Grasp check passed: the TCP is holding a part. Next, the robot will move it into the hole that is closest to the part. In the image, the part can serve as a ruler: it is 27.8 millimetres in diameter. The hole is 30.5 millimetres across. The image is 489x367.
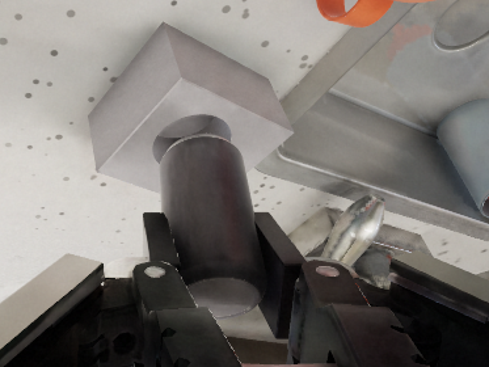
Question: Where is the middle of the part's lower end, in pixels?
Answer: [199, 159]

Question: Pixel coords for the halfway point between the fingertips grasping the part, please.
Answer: [203, 235]

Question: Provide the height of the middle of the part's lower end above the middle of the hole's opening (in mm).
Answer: 20.8 mm

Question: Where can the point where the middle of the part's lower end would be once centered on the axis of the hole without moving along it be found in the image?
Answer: [204, 185]

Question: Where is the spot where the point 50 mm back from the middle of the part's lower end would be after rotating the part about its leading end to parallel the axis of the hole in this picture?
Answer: [241, 290]

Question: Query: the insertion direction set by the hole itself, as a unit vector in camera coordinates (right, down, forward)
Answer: [-0.12, -0.78, 0.62]

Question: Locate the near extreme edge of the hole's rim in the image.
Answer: [183, 117]

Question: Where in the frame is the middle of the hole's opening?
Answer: [191, 144]

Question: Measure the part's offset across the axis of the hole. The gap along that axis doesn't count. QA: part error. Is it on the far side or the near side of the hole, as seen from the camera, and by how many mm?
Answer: Near side, 15.0 mm

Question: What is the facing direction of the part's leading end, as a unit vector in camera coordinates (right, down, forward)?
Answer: [0.03, -0.75, 0.66]

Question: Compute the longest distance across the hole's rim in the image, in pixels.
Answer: 81 px

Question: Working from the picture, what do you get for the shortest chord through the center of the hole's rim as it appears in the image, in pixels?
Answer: 53 px

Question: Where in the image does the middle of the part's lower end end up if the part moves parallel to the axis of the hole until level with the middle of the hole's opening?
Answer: [186, 117]

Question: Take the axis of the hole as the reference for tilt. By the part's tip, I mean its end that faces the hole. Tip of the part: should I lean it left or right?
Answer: Left.

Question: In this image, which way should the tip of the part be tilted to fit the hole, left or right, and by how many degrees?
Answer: Left, 7 degrees

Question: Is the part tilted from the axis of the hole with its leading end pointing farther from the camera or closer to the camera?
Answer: farther

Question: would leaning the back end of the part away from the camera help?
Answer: yes

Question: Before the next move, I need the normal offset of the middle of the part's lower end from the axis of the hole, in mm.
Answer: 15.0 mm
